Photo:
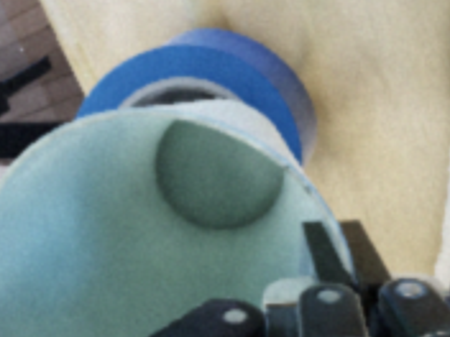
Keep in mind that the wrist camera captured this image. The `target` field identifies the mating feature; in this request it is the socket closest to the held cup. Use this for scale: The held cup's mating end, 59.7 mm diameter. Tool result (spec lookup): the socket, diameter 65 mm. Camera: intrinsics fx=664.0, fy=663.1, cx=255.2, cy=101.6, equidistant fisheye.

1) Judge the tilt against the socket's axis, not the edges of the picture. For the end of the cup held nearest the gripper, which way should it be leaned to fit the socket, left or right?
right
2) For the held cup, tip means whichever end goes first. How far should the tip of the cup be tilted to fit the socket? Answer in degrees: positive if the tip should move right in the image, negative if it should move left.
-7°
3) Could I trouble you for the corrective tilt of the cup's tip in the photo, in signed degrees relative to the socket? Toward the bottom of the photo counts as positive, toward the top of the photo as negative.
+14°
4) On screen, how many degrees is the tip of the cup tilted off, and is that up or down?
14°, up
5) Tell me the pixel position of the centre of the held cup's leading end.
[220, 166]
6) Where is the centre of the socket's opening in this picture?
[183, 162]
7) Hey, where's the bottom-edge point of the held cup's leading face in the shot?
[221, 230]
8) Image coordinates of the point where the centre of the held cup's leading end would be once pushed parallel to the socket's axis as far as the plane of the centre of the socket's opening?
[220, 166]
